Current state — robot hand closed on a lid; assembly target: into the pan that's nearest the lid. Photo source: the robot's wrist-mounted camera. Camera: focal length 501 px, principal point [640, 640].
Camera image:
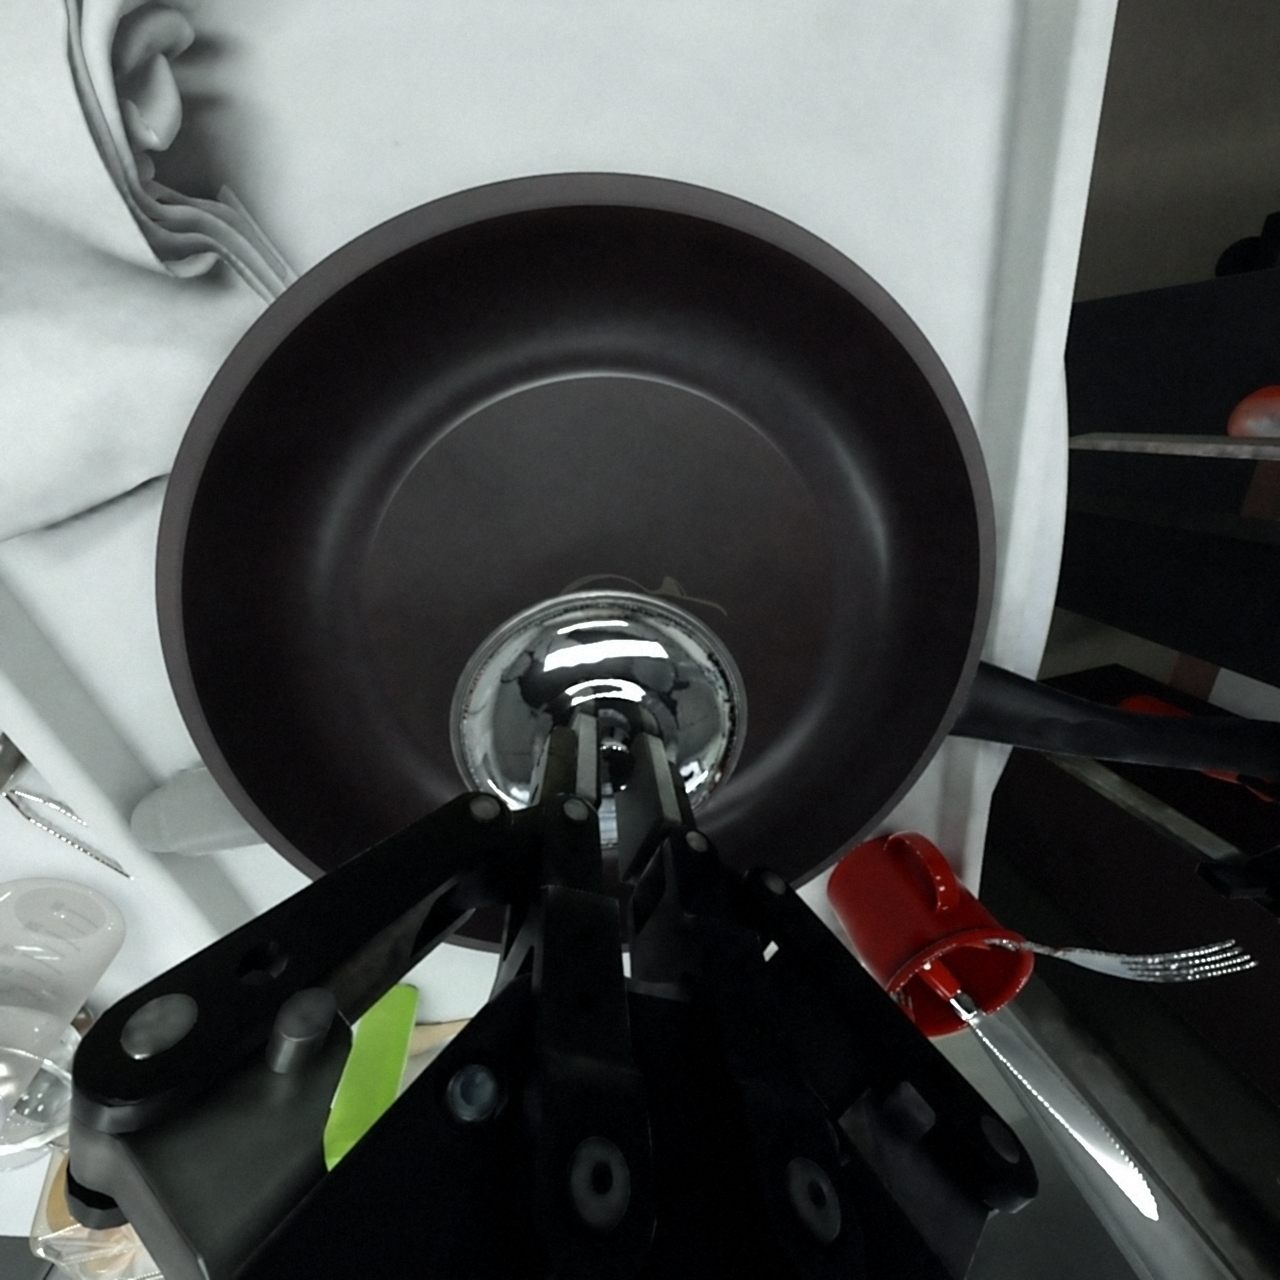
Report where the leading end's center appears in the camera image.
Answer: [603, 730]

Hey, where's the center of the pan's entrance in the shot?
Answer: [630, 684]

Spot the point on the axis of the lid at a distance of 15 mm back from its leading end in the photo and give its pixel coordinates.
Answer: [606, 755]

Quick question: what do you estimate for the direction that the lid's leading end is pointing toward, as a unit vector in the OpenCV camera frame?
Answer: [-0.12, -0.33, 0.93]

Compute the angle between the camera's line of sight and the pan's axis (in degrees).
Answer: 30

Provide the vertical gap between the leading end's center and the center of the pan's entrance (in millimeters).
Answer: 34.8

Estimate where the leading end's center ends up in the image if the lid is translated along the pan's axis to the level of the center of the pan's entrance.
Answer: [595, 680]

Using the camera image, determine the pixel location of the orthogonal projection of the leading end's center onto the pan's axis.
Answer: [646, 734]

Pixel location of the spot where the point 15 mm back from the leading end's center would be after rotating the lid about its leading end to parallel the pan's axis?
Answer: [608, 758]

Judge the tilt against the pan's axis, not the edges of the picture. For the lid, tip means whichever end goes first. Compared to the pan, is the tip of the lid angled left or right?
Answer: Right.

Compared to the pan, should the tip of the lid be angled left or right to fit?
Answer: Left.

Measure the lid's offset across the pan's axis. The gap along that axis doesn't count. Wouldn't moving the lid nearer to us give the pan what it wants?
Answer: No

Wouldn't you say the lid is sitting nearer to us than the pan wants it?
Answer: Yes

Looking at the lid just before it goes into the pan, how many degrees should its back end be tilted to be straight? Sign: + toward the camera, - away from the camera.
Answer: -4°

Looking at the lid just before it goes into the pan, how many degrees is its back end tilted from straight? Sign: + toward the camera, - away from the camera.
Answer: +4°
